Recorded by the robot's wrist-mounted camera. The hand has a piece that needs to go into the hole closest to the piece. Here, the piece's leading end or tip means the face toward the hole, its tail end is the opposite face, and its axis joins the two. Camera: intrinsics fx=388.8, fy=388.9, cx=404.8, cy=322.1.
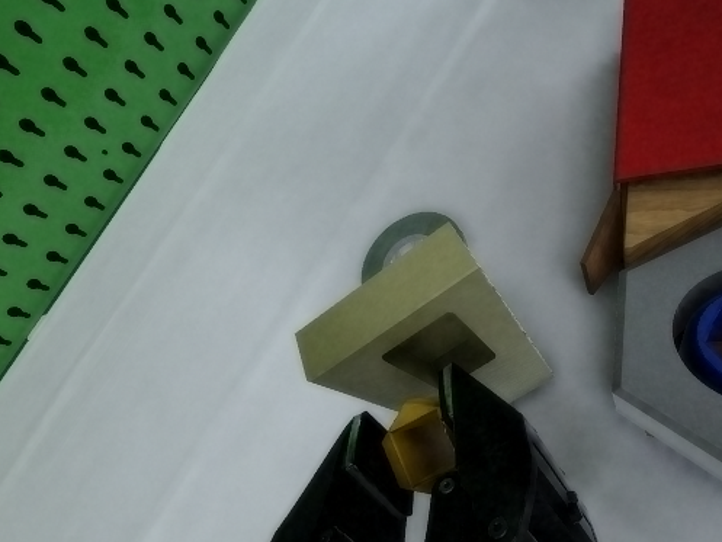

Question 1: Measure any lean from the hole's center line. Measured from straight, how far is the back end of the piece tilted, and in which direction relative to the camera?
14.9°, away from the camera
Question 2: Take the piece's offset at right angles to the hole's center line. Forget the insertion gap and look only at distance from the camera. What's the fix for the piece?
Move it toward the camera.
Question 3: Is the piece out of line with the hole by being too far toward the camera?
No
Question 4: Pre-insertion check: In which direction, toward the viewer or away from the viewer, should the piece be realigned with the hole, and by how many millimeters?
Toward the viewer, 3 mm
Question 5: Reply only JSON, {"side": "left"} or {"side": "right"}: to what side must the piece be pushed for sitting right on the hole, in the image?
{"side": "right"}
